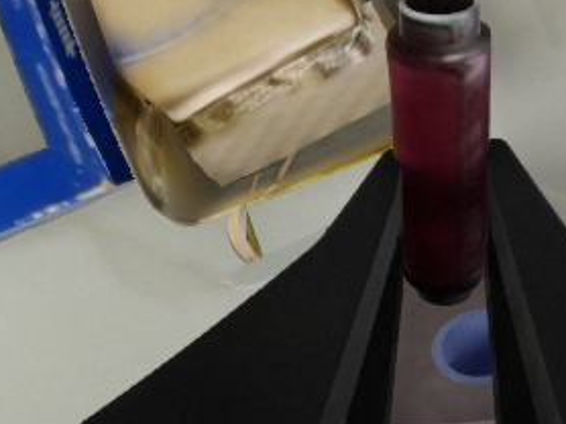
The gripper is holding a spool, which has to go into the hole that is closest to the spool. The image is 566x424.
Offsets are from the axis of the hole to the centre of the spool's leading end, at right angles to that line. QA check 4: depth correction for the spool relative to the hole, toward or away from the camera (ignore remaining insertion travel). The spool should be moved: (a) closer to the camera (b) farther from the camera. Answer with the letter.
b
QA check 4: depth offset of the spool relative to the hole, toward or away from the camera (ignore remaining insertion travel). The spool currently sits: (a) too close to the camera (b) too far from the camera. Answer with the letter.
a
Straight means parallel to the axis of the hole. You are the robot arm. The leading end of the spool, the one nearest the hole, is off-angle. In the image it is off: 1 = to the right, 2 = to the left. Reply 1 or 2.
2
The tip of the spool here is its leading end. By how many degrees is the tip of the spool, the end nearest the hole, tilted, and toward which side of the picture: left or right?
9° to the left
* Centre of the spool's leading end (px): (445, 285)
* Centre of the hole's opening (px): (481, 344)
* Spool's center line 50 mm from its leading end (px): (440, 63)
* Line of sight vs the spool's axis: 43°
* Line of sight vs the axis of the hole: 37°
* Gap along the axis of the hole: 23.8 mm
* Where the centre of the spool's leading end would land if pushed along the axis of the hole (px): (464, 353)
